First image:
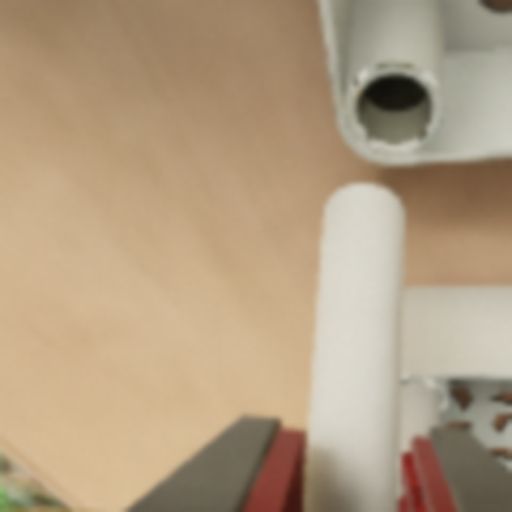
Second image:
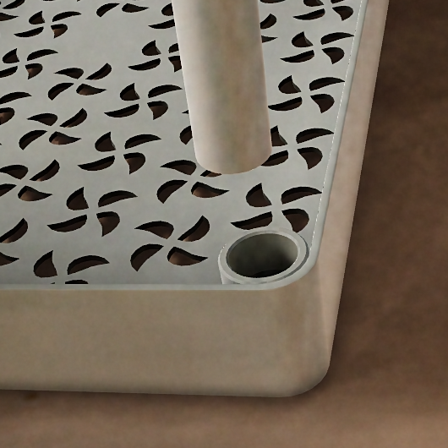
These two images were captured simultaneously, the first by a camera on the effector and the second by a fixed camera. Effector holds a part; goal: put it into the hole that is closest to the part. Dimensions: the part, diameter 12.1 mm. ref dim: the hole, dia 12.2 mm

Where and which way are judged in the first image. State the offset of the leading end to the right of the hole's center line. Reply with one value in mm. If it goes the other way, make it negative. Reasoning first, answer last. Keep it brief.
Leading end at [364, 215], hole at [394, 112]
Gap along the axis ≈ 24.2 mm
Pushed straight in, it lands at [369, 111]
Its miss has a component of 25.7 px left
Scale that way ≈ 6.17 px/mm
Offset = 25.7 / 6.17 = 4.2 mm
Answer: -4.2
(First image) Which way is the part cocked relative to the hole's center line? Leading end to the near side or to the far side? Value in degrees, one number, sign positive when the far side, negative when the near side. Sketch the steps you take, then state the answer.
If it were straight, the part would be seen about 40° from end-on
It's seen about 44° from end-on
Its back end leans 44 - 40 = 4° to the far side, so its leading end points to the near side
Answer: -4
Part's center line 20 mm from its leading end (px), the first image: [359, 320]
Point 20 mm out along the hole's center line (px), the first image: [392, 197]
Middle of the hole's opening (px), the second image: [262, 253]
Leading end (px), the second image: [234, 152]
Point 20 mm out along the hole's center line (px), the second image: [245, 159]
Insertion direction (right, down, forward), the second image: [0.16, 0.75, 0.64]
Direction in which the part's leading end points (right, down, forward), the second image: [0.11, 0.74, 0.66]
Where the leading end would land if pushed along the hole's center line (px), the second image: [256, 268]
